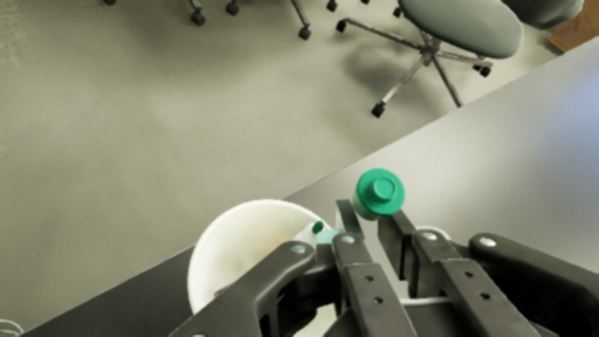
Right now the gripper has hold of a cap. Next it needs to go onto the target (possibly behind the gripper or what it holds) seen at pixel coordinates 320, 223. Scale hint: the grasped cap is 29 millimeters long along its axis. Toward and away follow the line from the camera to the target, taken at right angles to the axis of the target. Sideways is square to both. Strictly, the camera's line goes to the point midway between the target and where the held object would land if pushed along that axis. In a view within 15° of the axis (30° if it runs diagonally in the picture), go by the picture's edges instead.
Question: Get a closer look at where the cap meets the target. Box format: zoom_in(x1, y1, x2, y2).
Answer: zoom_in(290, 140, 410, 260)
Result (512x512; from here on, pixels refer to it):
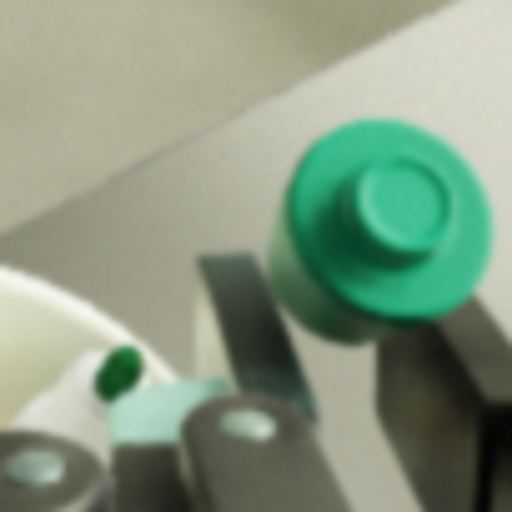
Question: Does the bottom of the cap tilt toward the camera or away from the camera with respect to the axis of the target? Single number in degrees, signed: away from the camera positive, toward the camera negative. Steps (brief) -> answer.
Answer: Bottom at (342, 268)
20 mm back along its center line: (383, 218)
If it were straight, that would be at (431, 164)
The difference has a component of 60.6 px toward the camera
At about 7.85 px/mm, that's 60.6 / 7.85 = 7.7 mm
Its back end leans asin(7.7 / 20) = 23° that way, so its bottom points away from the camera
Answer: +23
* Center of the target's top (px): (131, 356)
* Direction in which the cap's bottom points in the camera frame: [0.00, 0.32, 0.95]
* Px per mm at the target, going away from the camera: 7.2
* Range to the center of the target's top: 17.9 cm
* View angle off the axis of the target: 32°
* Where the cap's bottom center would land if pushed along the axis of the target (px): (241, 385)
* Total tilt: 23°
